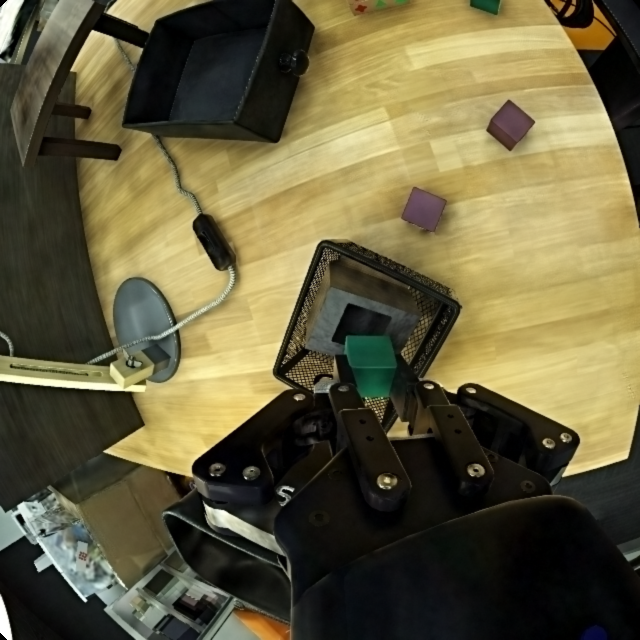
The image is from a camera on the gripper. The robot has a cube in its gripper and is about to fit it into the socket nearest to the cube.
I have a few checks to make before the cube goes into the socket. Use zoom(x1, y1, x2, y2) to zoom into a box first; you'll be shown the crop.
zoom(300, 300, 430, 430)
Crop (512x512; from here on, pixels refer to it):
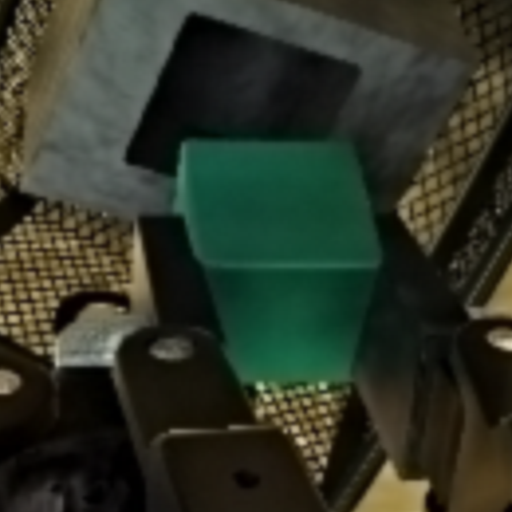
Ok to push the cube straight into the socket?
Not yet. Swing the cube's back end 6° toward the viewer, pivoting on its leading end. Roll it 17° clockwise, as seen from its back end. Move the cube 14.5 mm toward the viewer. Then slide it straight in.
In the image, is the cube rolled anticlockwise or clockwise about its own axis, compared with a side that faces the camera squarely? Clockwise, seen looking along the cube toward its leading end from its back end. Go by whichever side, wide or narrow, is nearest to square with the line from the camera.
Clockwise
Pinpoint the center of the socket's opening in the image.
[241, 115]
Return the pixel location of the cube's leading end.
[257, 201]
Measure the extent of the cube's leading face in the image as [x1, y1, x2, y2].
[166, 135, 354, 259]
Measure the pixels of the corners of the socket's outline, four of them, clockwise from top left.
[188, 10], [364, 67], [287, 209], [120, 161]
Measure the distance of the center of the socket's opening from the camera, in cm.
17.6 cm
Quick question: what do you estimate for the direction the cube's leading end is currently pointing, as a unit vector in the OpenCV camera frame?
[-0.01, -0.61, 0.79]
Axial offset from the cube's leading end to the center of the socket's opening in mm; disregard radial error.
2.1 mm
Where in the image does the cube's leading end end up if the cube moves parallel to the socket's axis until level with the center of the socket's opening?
[256, 192]
